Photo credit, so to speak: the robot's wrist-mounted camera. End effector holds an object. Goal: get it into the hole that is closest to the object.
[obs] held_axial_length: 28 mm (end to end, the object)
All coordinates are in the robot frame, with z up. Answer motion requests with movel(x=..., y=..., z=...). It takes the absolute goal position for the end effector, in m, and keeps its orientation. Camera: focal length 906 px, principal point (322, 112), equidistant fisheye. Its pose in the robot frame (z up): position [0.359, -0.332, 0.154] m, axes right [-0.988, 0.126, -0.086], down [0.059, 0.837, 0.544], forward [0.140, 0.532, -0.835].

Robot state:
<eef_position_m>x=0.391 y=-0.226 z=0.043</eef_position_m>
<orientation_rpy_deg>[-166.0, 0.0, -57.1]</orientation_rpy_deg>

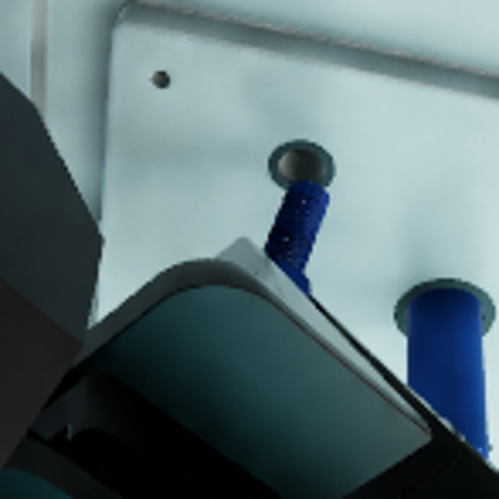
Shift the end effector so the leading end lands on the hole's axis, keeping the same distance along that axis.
movel(x=0.393, y=-0.226, z=0.043)

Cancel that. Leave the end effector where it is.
movel(x=0.391, y=-0.226, z=0.043)
